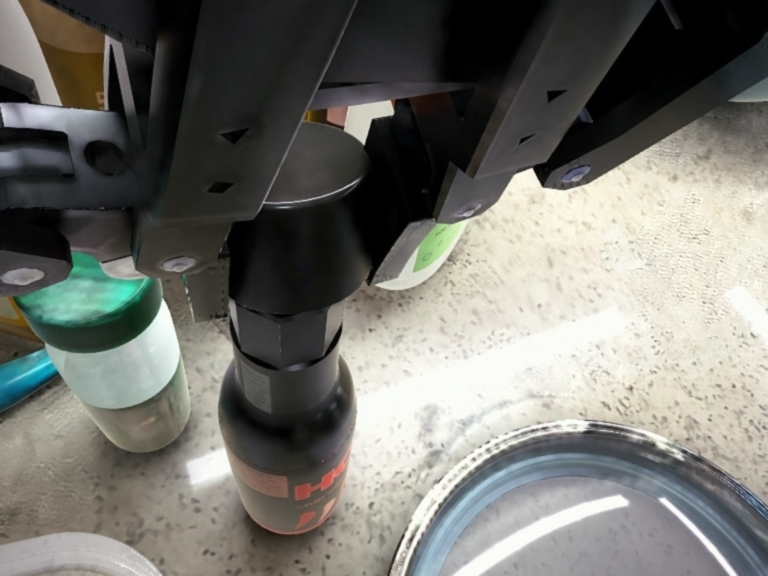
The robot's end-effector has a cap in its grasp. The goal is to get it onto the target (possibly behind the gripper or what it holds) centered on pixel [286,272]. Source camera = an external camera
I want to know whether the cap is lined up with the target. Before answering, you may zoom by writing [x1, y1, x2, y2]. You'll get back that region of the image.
[100, 90, 480, 470]
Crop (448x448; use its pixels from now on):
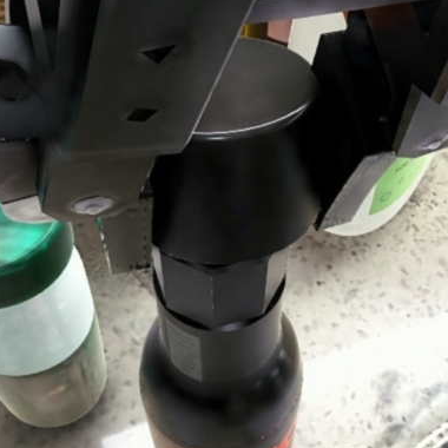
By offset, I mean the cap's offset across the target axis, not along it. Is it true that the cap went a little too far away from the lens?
No
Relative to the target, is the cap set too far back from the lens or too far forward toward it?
Too far forward toward the lens, 5.1 mm.
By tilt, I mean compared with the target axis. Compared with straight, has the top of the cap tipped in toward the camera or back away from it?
It has tipped 14.4 degrees back away from the camera.
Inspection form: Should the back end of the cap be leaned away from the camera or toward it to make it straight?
The back end should be leaned 14.4° toward the camera.
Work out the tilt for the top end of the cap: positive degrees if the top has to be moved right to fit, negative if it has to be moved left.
+3.9°
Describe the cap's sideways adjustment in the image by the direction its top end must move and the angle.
Right, 3.9°
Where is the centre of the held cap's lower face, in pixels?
(229, 201)
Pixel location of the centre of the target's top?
(219, 214)
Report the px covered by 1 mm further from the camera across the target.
4.0
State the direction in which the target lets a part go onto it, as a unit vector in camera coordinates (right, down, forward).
[-0.13, 0.57, 0.81]
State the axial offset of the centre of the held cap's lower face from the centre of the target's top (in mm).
11.1 mm
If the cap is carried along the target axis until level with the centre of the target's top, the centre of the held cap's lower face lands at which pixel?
(229, 235)
